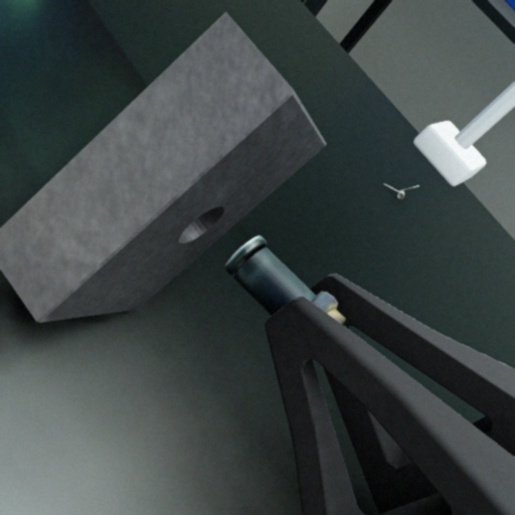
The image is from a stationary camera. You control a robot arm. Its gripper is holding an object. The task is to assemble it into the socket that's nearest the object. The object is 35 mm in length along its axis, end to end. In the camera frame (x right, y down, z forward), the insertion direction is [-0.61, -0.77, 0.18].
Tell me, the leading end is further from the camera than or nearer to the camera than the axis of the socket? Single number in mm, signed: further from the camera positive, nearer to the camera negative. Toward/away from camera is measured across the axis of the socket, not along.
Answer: 2.3

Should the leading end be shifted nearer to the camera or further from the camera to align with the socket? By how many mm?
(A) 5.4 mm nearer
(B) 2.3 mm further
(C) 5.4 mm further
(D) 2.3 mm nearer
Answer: D

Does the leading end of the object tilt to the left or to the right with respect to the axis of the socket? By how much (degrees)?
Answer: 5° left

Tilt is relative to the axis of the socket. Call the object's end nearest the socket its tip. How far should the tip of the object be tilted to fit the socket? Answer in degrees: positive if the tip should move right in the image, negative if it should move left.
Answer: +5°

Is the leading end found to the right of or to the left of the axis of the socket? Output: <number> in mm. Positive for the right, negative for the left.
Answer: 4.4

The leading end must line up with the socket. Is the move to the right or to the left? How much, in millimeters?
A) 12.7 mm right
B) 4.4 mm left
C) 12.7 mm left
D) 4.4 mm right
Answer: B

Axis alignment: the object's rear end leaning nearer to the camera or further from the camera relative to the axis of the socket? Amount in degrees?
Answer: 0°

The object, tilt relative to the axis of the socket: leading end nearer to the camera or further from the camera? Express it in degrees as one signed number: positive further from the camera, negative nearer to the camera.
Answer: 0

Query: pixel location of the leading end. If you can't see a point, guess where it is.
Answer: [242, 252]

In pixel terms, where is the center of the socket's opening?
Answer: [201, 225]

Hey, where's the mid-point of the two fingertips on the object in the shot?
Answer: [299, 296]

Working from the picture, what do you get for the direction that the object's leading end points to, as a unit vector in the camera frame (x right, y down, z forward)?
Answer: [-0.67, -0.72, 0.18]

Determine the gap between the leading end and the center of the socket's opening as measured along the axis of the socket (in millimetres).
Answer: 13.1

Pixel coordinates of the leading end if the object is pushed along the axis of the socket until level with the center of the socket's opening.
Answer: [215, 217]

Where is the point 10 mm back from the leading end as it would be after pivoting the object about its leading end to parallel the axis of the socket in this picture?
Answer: [264, 279]
